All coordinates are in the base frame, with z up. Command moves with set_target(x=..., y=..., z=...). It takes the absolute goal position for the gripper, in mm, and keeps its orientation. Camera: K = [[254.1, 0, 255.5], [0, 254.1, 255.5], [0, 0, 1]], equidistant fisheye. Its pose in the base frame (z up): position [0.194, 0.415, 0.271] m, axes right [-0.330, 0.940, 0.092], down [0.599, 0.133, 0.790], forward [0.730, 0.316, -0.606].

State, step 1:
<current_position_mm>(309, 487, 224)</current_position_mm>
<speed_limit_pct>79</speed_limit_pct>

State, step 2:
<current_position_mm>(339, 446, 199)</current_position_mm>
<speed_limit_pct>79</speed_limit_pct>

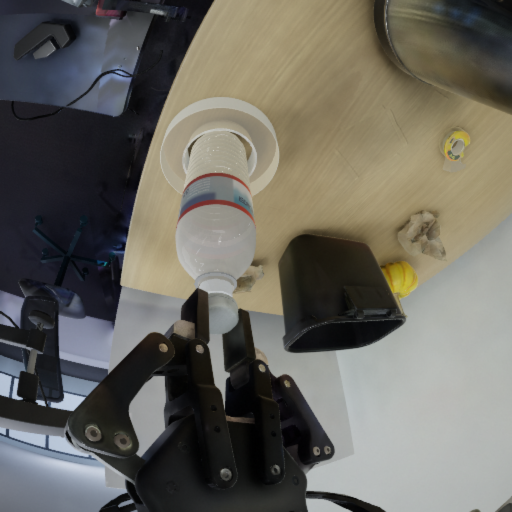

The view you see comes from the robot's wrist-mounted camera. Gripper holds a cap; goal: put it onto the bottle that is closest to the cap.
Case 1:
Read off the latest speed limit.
79%
